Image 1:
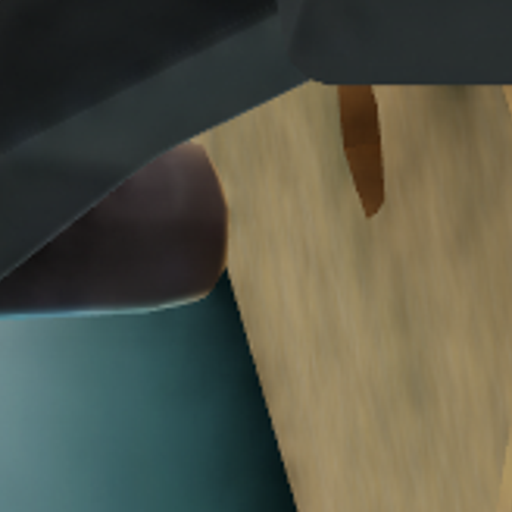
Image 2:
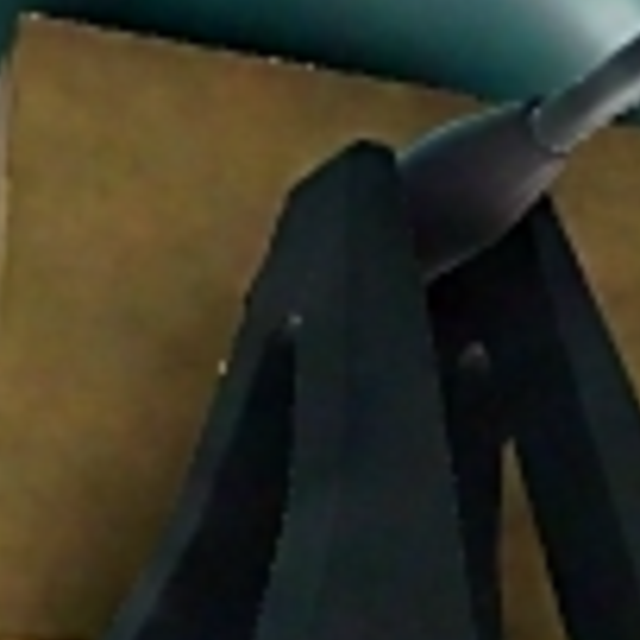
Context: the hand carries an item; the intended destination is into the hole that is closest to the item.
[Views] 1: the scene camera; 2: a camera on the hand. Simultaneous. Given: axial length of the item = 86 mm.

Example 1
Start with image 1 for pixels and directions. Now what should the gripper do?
Swing the item's rear end 6° down in the image and 5° farther from the camera, pivoting on its leading end. Shift the item 4.1 mm up in the image and 4.5 mm closer to the camera. Then slide it straight in.
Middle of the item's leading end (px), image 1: (215, 222)
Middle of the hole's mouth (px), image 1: (360, 126)
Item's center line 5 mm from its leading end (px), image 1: (130, 226)
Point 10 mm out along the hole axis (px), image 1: (187, 153)
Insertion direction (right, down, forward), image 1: [0.96, -0.14, 0.25]
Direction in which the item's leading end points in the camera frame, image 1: [0.95, -0.03, 0.32]
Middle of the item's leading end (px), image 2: (281, 307)
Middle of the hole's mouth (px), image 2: (261, 388)
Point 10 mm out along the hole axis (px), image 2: (294, 355)
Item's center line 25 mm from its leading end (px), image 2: (386, 238)
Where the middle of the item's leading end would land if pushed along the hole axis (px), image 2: (255, 335)
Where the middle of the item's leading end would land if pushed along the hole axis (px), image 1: (354, 200)
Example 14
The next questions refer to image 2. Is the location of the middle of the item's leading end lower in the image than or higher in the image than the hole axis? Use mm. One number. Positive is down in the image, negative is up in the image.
-6.0
